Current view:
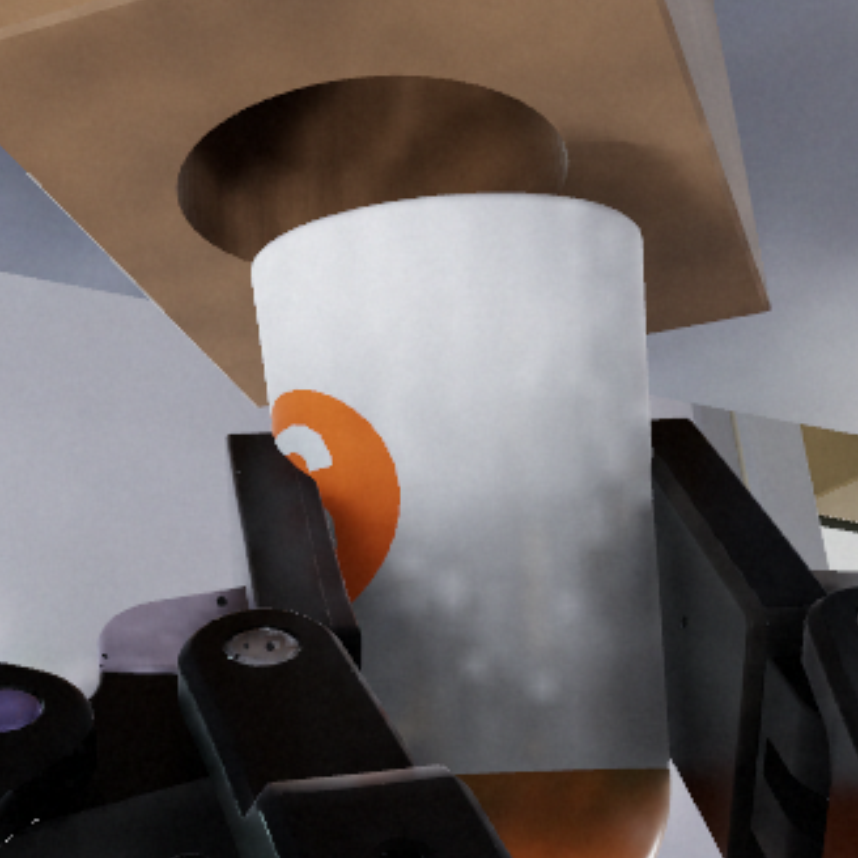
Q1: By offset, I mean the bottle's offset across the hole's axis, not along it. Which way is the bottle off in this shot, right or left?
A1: It's off to the right.
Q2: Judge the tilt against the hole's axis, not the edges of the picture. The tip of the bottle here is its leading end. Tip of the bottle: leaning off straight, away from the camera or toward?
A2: Toward
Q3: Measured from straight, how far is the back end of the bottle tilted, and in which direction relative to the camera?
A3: 12°, away from the camera
